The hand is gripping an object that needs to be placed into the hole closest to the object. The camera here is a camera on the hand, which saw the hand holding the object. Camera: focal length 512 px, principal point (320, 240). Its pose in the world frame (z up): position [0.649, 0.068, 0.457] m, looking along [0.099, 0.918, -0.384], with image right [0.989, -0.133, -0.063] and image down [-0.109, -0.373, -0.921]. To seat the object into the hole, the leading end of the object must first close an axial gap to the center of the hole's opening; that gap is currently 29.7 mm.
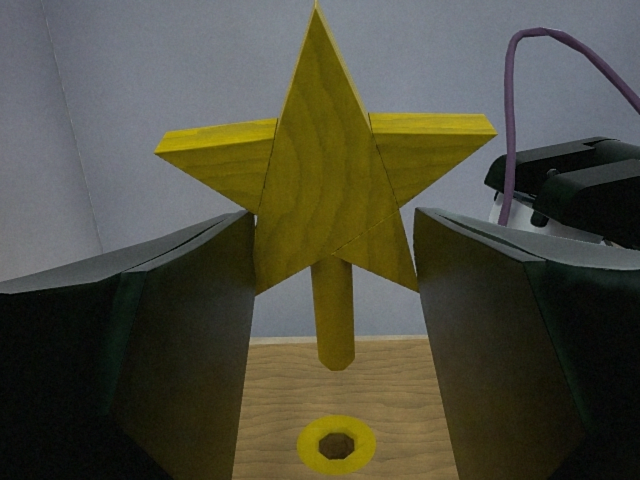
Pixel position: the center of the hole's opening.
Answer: (336, 443)
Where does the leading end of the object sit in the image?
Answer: (337, 360)
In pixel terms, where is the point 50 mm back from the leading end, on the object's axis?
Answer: (327, 207)
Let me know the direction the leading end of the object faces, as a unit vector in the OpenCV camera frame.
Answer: [0.06, 0.82, 0.57]
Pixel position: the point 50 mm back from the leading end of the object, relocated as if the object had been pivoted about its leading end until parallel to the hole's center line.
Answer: (326, 189)
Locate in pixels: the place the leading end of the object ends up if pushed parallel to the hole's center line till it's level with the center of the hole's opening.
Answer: (341, 442)
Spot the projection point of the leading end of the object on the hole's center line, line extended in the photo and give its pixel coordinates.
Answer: (330, 361)
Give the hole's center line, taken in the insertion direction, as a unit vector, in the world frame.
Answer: [0.00, 0.00, -1.00]
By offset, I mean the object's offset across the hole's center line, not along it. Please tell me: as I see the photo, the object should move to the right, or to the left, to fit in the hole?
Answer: To the left
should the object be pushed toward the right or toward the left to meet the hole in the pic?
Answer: toward the left
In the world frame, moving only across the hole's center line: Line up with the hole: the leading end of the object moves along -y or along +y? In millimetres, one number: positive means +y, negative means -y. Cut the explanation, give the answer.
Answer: 0
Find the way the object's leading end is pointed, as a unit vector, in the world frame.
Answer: [0.03, 0.20, -0.98]
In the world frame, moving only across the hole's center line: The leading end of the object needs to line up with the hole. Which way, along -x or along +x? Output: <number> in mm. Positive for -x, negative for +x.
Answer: 2
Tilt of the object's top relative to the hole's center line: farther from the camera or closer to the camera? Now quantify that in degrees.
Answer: closer, 12°
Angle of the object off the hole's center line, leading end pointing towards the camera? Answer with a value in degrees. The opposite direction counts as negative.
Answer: -12
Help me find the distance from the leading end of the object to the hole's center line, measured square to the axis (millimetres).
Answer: 2 mm
